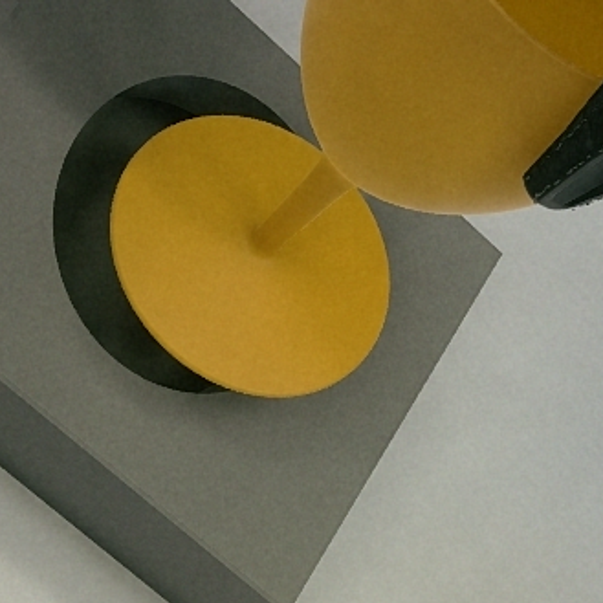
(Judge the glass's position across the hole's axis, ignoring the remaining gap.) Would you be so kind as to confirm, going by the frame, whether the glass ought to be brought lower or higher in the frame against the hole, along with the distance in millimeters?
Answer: Higher, 9 mm
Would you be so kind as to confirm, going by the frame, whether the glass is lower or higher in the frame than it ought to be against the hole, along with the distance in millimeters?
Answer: Lower, 9 mm
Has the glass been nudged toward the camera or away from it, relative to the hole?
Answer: Away from it
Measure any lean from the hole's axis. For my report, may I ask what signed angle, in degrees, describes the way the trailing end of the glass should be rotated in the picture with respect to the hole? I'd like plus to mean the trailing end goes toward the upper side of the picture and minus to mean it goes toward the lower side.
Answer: -17°
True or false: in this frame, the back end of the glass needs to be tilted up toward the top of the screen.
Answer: False
